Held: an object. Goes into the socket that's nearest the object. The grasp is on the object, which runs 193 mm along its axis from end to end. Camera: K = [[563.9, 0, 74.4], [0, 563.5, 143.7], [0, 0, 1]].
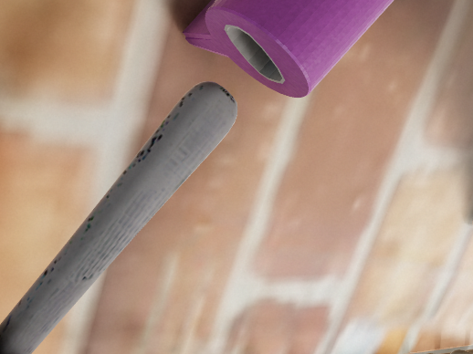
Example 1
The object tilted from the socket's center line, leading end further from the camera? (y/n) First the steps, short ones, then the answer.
If it were straight, the object would be seen about 76° from end-on
It's seen about 78° from end-on
Its tail end leans 78 - 76 = 2° further from the camera, so its leading end points nearer to the camera
=> No

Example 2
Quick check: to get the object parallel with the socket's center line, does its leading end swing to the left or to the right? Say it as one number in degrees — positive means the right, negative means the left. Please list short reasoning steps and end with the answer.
Leading end at [225, 91]
50 mm back along its center line: [93, 246]
If it were straight, that would be at [87, 243]
The difference has a component of 6.8 px to the right
At about 4.11 px/mm, that's 6.8 / 4.11 = 1.7 mm
Its tail end leans asin(1.7 / 50) = 2° that way, so its leading end points to the left
=> 2

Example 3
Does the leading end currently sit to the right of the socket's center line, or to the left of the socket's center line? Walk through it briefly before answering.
Leading end at [225, 91], socket at [254, 54]
Gap along the axis ≈ 11.4 mm
Pushed straight in, it lands at [256, 56]
Its miss has a component of 3.1 px to the right
Scale that way ≈ 4.13 px/mm
Offset = 3.1 / 4.13 = 0.8 mm
=> Right
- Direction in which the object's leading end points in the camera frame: [0.64, -0.77, -0.03]
